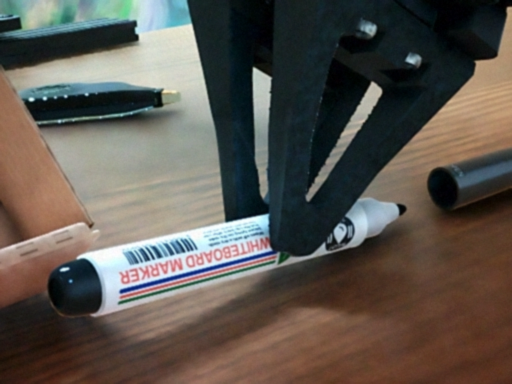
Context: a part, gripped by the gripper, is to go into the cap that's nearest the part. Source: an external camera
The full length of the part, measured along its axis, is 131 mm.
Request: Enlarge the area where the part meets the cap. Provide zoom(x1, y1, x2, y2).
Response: zoom(310, 120, 460, 270)
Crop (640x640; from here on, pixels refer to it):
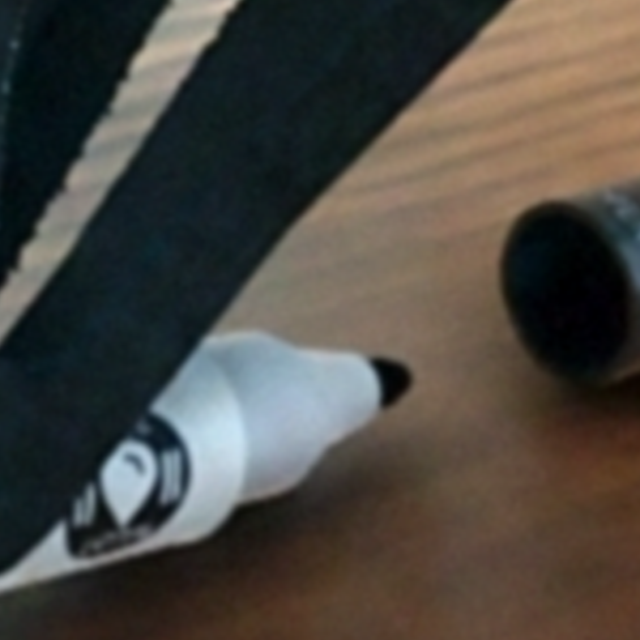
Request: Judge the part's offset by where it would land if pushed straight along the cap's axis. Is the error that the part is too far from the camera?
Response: Yes
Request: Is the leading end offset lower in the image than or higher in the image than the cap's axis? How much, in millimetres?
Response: lower, 2.2 mm
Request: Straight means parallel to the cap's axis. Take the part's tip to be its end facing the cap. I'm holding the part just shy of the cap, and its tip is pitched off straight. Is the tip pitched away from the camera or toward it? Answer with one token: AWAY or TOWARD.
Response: AWAY
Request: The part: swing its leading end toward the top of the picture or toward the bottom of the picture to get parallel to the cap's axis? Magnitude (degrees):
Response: up, 3°
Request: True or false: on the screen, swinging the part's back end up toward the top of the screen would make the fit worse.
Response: True
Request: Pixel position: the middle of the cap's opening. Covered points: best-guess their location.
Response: (567, 293)
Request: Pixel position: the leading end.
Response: (405, 376)
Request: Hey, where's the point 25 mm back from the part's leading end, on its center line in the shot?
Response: (189, 429)
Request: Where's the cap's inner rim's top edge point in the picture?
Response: (540, 214)
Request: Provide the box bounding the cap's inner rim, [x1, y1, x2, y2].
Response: [508, 212, 629, 374]
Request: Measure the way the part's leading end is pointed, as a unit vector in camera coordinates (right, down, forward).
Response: [0.75, -0.15, 0.64]
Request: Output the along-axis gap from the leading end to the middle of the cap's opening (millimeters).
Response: 15.6 mm
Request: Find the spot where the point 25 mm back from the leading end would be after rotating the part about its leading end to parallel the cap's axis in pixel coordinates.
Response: (160, 458)
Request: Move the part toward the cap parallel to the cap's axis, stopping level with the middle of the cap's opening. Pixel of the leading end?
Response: (548, 328)
